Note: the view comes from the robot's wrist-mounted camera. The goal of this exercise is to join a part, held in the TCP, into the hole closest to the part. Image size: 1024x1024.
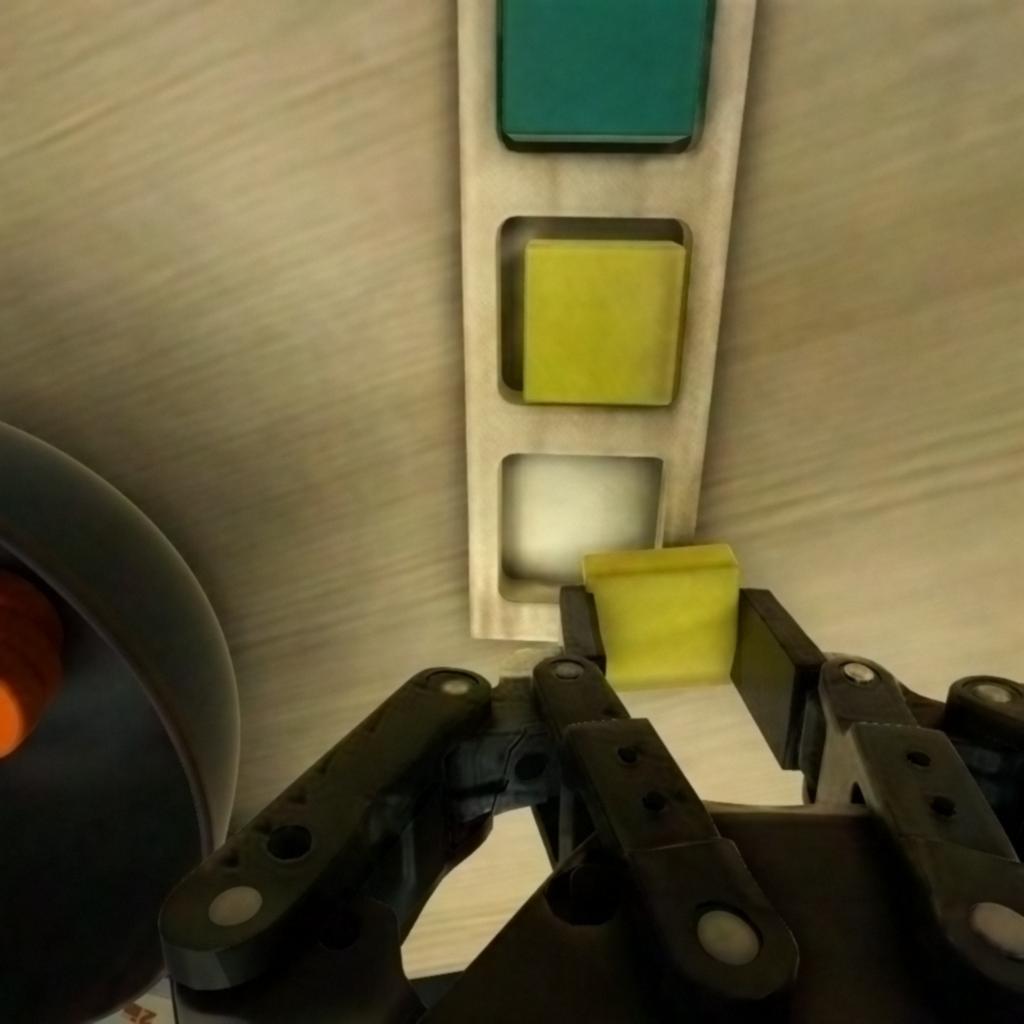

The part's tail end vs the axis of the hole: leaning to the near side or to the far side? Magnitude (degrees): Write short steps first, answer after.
Leading end at (656, 606)
10 mm back along its center line: (662, 632)
If it were straight, that would be at (661, 629)
The difference has a component of 2.9 px to the far side
At about 3.86 px/mm, that's 2.9 / 3.86 = 0.8 mm
Its tail end leans asin(0.8 / 10) = 5° that way, so its leading end points to the near side
Answer: 5 degrees to the far side
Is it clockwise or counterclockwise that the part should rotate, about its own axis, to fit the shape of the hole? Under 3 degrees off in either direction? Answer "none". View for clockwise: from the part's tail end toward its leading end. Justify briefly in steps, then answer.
Across its leading end, its midline runs from (585, 611) to (727, 601)
Matched to the hole, that would run from (585, 605) to (726, 607)
So it's rolled about 6° counterclockwise
Answer: clockwise
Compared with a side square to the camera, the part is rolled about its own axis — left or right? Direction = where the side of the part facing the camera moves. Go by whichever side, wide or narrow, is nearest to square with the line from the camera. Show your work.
Across its leading end, its midline runs from (585, 611) to (727, 601)
Square to the camera, that would run from (588, 622) to (726, 589)
So it's rolled about 11° right
Answer: right
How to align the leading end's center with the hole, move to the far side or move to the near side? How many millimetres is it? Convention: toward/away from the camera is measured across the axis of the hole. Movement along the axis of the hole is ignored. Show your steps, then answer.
Leading end at (656, 606), hole at (580, 533)
Gap along the axis ≈ 9.9 mm
Pushed straight in, it lands at (651, 585)
Its miss has a component of 60.5 px to the far side
Scale that way ≈ 3.68 px/mm
Offset = 60.5 / 3.68 = 16.4 mm
Answer: 16.4 mm to the near side
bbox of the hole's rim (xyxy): [497, 452, 671, 607]
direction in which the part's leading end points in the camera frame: [0.02, -0.46, 0.89]
